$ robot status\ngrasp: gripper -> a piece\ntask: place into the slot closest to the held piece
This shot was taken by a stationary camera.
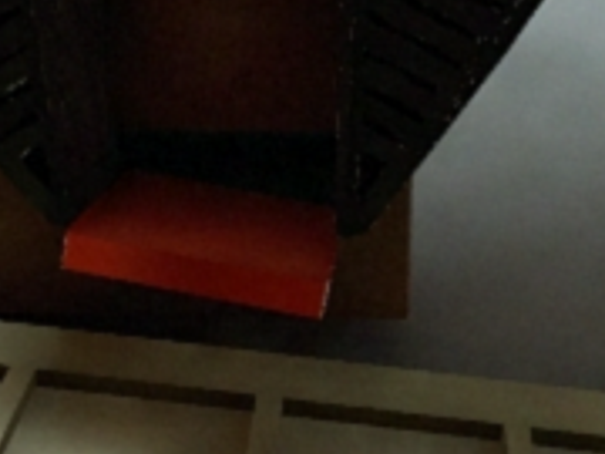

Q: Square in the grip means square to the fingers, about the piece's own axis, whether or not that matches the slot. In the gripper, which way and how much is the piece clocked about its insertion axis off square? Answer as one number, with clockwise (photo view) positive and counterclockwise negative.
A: 10.0°

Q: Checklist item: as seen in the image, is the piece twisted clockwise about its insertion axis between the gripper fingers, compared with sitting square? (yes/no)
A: Yes

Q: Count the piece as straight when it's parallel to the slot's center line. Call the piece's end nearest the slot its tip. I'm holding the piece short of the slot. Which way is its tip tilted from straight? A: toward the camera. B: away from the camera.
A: B

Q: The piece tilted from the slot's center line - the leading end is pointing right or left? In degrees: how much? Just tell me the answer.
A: Right, 4.3°

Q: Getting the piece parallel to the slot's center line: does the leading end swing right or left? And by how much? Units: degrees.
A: Left, 4.3°

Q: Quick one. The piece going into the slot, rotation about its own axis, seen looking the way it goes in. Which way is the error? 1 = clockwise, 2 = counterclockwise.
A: 1
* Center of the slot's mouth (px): (220, 171)
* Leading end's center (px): (234, 203)
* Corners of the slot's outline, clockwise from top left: (91, 135), (348, 136), (349, 206), (98, 204)
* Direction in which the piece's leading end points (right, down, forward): [0.10, -0.27, 0.96]
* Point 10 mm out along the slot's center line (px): (208, 207)
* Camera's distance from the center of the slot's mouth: 14.2 cm
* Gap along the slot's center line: 7.8 mm
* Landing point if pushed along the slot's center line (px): (242, 175)
